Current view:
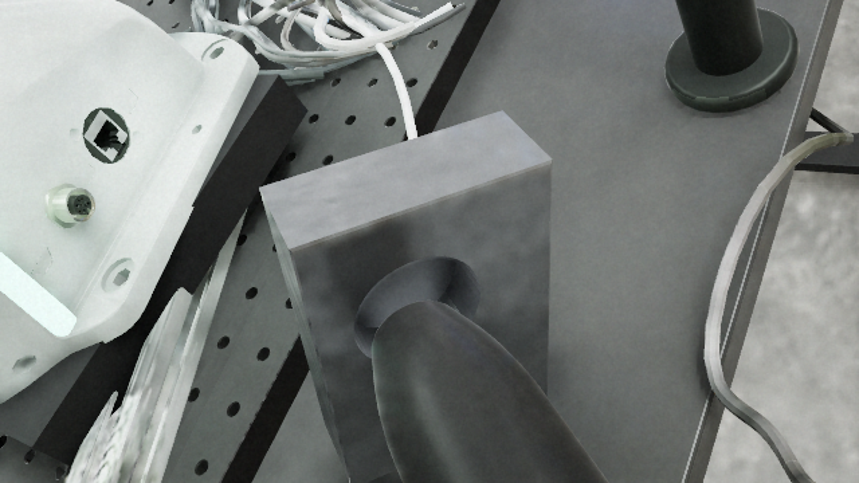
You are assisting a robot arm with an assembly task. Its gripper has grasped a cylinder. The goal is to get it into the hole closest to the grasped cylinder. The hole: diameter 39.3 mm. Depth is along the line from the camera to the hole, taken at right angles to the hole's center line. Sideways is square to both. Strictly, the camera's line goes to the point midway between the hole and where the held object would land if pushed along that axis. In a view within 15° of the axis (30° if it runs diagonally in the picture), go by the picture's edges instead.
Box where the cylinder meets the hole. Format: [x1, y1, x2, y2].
[230, 53, 660, 483]
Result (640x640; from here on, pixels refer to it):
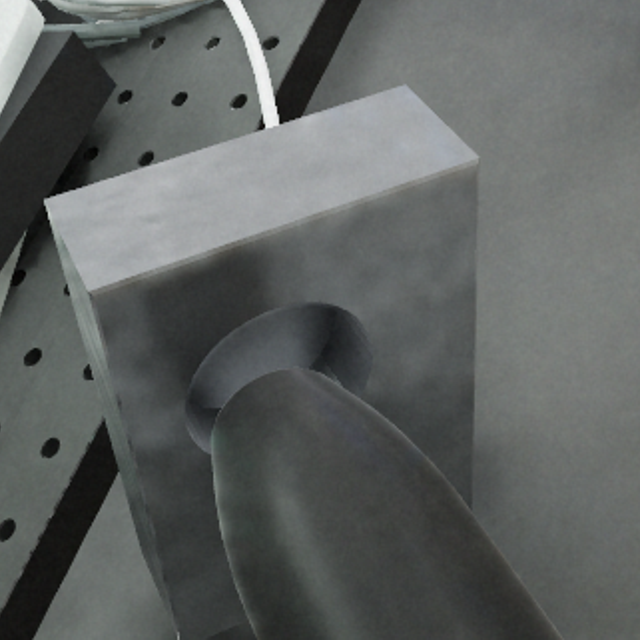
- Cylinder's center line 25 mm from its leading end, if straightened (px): (332, 517)
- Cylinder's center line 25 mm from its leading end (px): (328, 514)
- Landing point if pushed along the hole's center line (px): (252, 382)
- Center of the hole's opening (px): (281, 386)
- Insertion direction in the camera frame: [-0.40, -0.57, 0.71]

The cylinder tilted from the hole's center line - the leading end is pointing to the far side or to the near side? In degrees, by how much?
3 deg to the far side
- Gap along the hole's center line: 10.3 mm
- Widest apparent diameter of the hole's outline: 205 px
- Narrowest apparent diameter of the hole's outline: 137 px

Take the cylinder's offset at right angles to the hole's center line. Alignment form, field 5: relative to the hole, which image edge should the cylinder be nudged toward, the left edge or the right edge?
Right edge

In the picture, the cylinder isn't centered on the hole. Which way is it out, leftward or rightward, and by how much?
Leftward, 4.3 mm

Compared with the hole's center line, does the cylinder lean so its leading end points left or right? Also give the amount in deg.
1 deg right

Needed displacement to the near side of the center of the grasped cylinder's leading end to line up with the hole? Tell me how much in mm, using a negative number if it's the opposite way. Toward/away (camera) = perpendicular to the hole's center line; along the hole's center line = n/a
-5.2
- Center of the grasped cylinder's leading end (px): (273, 418)
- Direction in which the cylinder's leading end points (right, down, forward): [-0.38, -0.55, 0.75]
